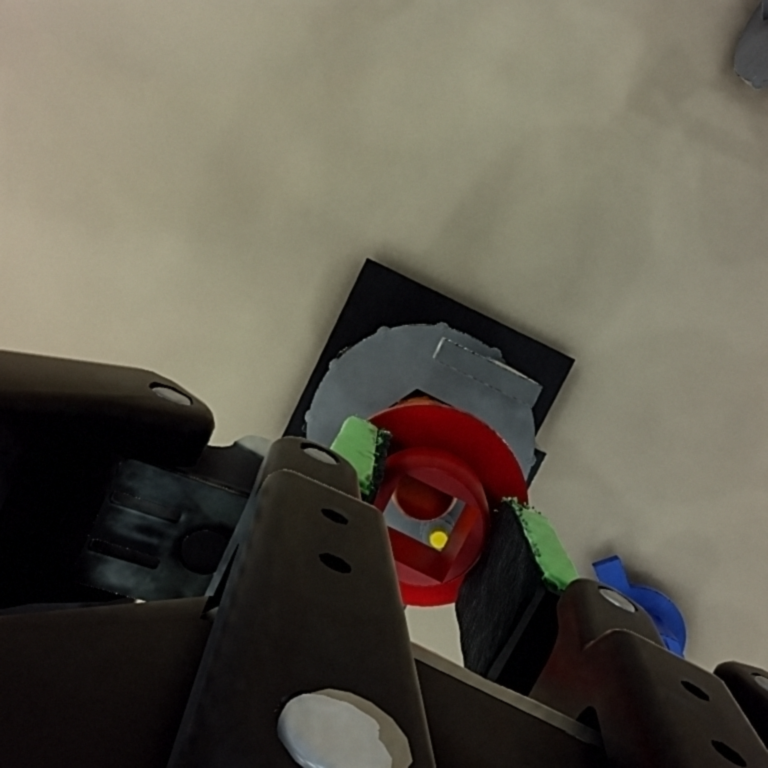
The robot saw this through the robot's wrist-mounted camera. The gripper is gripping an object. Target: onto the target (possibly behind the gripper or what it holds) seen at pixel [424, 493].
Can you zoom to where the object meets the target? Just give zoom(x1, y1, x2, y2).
zoom(300, 290, 600, 590)
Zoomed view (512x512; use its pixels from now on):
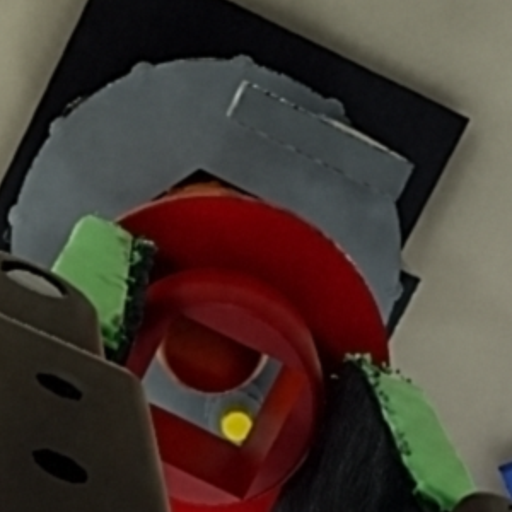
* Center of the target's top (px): [212, 347]
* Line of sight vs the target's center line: 15 degrees
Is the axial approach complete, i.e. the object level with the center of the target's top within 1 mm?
Yes
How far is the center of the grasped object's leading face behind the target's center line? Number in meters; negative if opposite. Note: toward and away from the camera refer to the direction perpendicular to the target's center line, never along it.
0.001
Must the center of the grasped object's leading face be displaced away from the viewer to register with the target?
No
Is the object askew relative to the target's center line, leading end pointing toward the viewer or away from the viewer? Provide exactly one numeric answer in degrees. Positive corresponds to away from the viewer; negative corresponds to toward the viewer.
-1
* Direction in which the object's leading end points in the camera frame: [0.06, -0.12, 0.99]
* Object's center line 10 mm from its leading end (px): [210, 388]
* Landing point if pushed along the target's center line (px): [210, 360]
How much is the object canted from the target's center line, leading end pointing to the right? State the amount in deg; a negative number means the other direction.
2
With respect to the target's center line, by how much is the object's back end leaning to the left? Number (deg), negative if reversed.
2
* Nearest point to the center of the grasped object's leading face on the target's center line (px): [212, 349]
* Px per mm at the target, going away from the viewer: 8.4
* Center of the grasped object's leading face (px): [211, 361]
